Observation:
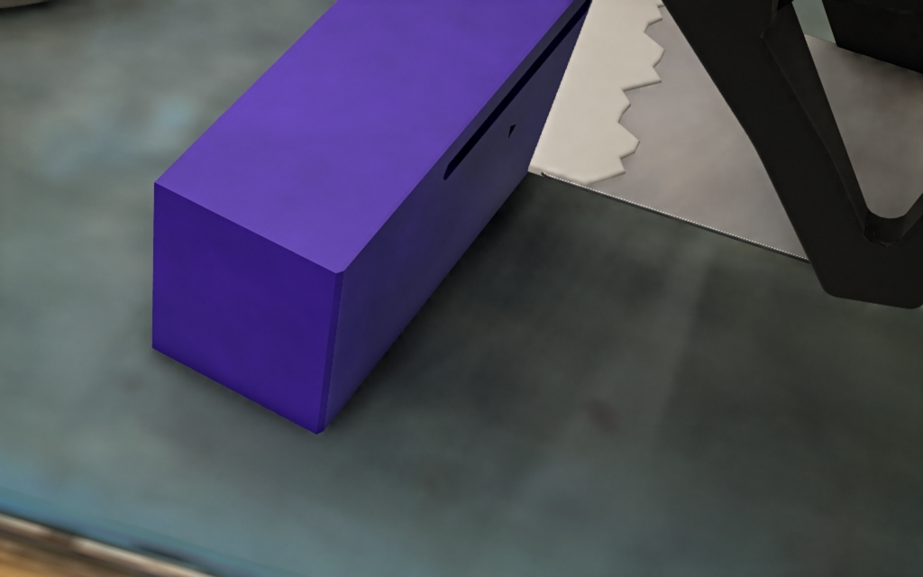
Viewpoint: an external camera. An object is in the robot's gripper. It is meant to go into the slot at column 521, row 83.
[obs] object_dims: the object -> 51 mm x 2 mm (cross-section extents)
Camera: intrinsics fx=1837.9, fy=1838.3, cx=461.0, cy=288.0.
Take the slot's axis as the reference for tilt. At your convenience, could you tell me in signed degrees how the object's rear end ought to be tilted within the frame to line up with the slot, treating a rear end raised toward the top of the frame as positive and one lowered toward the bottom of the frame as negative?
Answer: -7°

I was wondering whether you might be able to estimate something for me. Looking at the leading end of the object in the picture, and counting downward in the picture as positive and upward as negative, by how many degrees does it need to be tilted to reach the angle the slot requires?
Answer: -7°

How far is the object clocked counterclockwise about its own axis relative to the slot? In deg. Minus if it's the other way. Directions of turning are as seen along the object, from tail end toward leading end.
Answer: 0

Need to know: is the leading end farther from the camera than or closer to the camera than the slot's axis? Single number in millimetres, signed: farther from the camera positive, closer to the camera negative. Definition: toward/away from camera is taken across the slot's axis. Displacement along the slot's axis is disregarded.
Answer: -6

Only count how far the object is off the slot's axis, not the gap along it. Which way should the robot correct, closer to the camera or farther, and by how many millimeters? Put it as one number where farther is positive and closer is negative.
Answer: +6 mm

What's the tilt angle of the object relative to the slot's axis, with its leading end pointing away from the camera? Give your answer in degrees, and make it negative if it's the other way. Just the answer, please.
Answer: -11

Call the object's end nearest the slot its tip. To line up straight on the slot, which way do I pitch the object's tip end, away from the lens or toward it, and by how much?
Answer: Away from the lens, 11°

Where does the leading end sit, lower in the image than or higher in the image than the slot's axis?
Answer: higher

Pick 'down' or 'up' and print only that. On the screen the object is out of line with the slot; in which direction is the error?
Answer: up

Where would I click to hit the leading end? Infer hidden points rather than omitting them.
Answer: x=567, y=65

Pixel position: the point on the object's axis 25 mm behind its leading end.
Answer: x=719, y=113

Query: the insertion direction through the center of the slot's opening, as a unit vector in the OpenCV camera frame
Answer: [-0.87, -0.43, 0.23]

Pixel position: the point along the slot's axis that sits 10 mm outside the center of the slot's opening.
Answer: x=575, y=108

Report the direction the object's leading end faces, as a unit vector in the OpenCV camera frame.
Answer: [-0.95, -0.31, 0.06]

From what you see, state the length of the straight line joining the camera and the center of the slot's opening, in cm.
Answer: 30.0 cm

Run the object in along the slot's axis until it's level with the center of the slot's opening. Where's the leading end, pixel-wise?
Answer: x=528, y=47

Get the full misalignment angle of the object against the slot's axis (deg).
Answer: 13
